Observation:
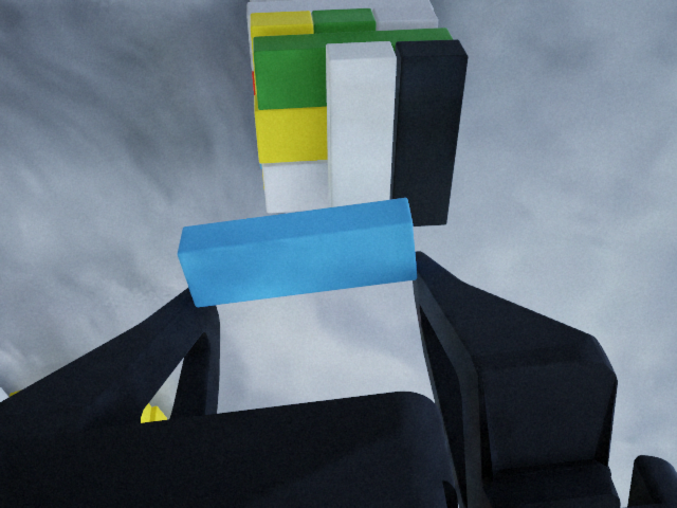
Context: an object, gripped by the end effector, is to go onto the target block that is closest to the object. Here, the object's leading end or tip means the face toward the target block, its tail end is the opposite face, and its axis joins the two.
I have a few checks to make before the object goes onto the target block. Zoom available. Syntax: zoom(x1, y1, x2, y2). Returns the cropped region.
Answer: zoom(160, 90, 510, 440)
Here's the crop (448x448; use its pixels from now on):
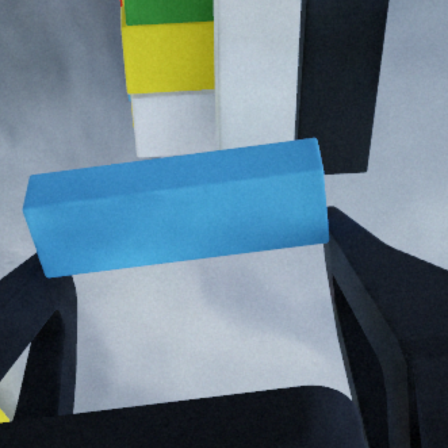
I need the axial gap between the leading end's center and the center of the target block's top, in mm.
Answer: 39
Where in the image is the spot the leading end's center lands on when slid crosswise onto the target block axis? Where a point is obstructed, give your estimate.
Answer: (179, 171)
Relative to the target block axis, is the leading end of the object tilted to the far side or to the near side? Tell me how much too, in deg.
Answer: 0.9 degrees to the far side
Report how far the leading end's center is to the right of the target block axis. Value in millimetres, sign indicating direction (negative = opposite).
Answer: 0
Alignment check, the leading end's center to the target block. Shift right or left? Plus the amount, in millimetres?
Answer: 0 mm
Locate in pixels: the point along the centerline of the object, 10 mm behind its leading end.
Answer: (179, 226)
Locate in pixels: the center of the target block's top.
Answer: (169, 59)
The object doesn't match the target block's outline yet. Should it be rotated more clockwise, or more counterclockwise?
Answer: It should be rotated more clockwise.
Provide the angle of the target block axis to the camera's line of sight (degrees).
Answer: 30.0
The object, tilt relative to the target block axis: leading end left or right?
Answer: right
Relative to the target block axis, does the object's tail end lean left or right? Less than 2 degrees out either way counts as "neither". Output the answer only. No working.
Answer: left
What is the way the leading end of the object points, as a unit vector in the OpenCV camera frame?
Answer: [-0.04, -0.62, 0.78]
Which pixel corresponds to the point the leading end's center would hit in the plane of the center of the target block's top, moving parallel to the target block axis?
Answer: (169, 78)
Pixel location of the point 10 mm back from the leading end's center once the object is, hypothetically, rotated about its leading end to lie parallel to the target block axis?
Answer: (182, 227)
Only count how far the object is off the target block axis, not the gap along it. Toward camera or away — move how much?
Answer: 4 mm toward the camera.
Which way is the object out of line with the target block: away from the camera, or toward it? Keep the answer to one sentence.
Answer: It is out of line away from the camera.
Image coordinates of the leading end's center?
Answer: (179, 191)
